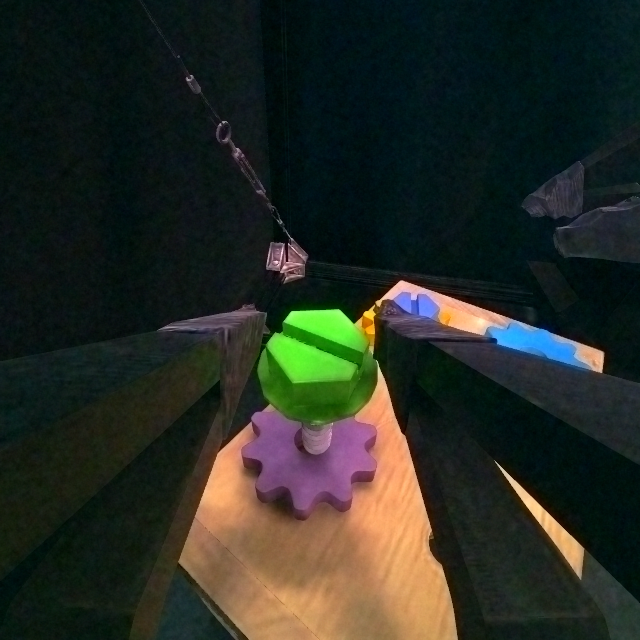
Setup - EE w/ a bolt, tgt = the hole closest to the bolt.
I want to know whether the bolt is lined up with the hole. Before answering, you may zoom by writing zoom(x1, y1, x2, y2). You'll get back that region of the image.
zoom(190, 320, 390, 520)
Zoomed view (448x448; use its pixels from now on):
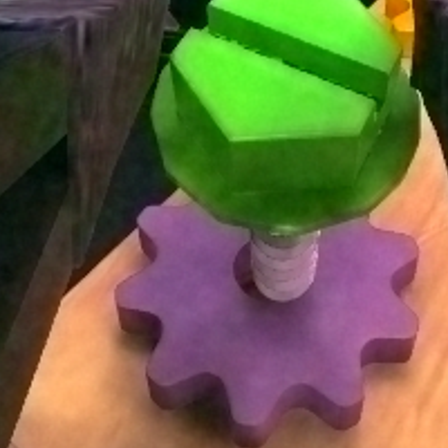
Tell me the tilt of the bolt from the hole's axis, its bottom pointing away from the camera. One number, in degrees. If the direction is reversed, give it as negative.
9.5
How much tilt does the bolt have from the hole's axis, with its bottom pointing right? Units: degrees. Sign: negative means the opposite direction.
0.4
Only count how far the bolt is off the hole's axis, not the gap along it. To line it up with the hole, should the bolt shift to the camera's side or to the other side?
the other side
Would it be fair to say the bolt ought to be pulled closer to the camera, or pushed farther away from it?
pushed
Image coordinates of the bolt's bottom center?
(283, 270)
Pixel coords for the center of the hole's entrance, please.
(271, 266)
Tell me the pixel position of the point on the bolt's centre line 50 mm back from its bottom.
(286, 102)
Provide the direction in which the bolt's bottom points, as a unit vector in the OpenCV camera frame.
[-0.01, 0.68, 0.74]
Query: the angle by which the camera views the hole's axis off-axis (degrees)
33.1°
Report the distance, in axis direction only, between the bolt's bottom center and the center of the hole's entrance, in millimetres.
3 mm
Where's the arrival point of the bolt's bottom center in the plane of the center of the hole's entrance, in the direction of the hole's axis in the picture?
(283, 282)
